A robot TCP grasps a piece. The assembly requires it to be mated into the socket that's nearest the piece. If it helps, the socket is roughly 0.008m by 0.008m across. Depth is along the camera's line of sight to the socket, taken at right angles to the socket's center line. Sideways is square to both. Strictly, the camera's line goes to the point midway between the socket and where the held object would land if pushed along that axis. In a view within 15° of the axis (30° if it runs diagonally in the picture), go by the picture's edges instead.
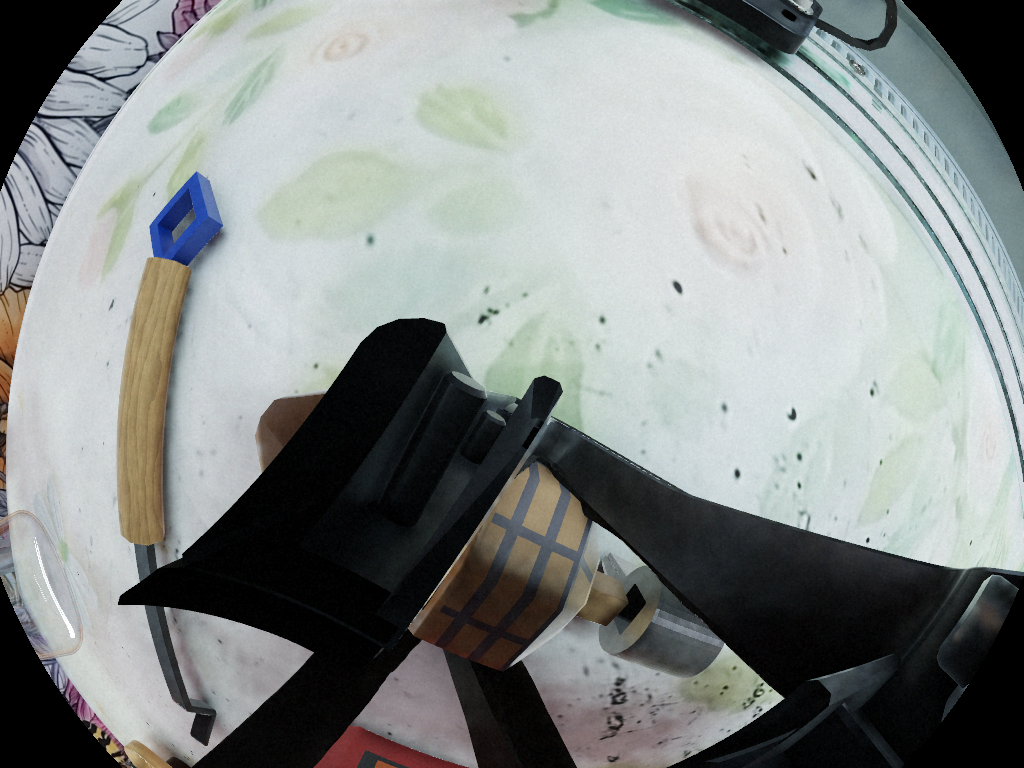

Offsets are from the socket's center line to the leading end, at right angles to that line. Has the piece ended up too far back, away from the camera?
Yes
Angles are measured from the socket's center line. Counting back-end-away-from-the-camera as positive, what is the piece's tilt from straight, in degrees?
-6 degrees
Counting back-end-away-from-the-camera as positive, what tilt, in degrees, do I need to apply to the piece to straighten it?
6 degrees
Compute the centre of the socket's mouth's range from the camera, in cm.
7.5 cm
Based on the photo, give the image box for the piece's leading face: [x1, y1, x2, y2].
[600, 579, 630, 627]
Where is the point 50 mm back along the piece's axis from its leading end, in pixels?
(365,482)
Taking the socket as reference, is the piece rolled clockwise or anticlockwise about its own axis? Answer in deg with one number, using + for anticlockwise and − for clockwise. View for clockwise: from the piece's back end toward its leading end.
-8
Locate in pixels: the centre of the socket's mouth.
(628,608)
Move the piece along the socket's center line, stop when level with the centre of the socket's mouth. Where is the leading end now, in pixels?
(622,607)
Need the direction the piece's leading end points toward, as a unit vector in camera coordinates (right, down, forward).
[0.86, 0.50, 0.07]
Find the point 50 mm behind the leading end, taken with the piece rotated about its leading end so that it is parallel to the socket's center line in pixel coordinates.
(378,471)
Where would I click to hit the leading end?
(614,603)
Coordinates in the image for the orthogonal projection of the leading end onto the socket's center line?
(619,605)
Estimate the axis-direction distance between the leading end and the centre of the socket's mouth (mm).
2.0 mm
